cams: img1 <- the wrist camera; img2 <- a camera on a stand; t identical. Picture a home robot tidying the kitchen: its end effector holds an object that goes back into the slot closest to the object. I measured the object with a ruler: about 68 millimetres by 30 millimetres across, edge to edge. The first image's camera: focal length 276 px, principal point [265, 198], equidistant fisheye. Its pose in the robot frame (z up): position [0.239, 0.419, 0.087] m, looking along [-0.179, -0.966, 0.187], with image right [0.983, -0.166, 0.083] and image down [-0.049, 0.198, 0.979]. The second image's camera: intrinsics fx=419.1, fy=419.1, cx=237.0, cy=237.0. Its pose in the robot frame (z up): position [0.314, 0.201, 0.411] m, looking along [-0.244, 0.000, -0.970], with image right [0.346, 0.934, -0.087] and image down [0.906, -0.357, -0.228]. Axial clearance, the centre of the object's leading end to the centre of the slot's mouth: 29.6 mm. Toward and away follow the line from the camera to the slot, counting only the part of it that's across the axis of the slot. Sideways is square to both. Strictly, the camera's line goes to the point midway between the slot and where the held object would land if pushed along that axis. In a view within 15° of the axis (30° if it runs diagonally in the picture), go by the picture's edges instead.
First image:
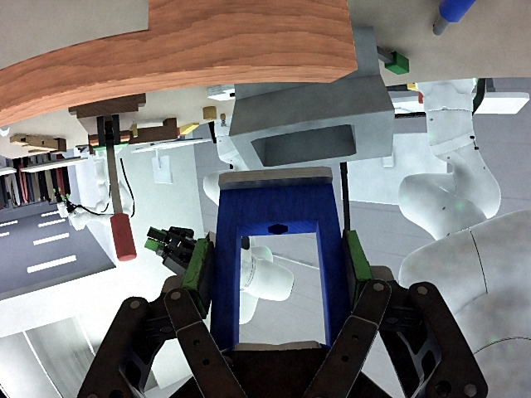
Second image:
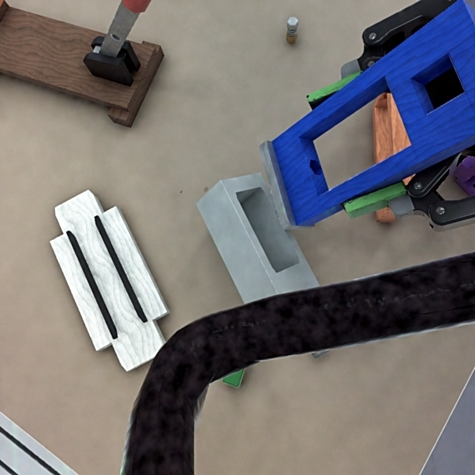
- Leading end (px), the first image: [276, 183]
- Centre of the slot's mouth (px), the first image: [305, 147]
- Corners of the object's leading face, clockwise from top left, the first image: [218, 172], [331, 165], [326, 194], [228, 199]
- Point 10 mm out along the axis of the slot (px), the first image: [305, 158]
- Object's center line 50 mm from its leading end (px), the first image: [279, 257]
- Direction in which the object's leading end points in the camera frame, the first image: [-0.01, -0.83, 0.56]
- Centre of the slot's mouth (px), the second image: [268, 227]
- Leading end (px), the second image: [283, 187]
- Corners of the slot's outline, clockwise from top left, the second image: [234, 192], [261, 186], [301, 262], [275, 273]
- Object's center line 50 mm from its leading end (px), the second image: [335, 155]
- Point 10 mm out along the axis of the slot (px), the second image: [276, 222]
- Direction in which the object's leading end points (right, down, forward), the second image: [-0.62, 0.35, 0.71]
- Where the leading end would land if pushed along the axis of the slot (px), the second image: [259, 205]
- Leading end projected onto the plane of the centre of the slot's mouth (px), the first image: [277, 148]
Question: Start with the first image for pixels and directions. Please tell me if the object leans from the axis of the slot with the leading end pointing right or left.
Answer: Left
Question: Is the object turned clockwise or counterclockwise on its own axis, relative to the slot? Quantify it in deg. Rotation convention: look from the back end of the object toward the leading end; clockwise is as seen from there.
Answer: Clockwise, 13 degrees
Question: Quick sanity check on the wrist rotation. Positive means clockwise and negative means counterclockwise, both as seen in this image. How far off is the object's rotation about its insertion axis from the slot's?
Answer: 13°
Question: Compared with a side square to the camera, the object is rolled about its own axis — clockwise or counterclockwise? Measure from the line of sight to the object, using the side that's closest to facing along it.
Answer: Counterclockwise
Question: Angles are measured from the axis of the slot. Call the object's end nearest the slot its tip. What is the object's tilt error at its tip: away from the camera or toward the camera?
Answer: The tip is off by 3° away from the camera.
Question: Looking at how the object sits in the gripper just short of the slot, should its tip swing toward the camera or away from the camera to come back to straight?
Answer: Its tip should swing 3° toward the camera.
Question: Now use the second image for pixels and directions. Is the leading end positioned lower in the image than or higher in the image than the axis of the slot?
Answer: Higher
